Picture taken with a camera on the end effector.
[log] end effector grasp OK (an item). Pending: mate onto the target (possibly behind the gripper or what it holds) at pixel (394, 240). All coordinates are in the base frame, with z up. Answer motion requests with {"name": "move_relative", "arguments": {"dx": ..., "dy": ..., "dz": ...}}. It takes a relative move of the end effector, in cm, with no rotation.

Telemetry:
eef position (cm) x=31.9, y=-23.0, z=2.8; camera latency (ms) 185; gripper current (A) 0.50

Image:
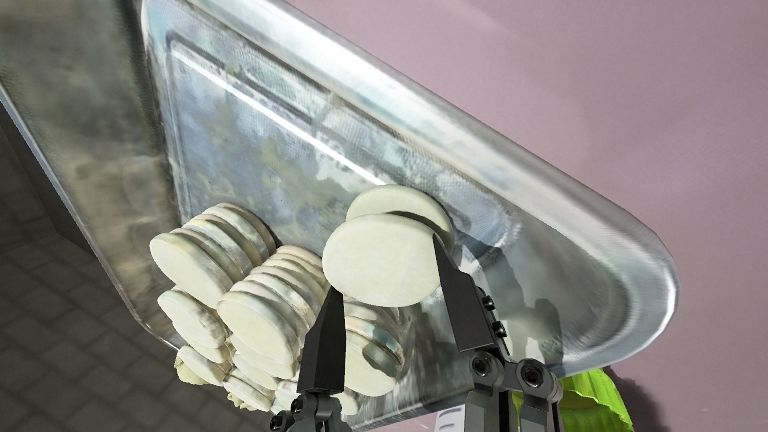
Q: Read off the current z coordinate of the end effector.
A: 2.8

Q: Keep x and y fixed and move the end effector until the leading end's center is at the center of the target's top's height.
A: {"name": "move_relative", "arguments": {"dx": 0.0, "dy": 0.0, "dz": -1.5}}
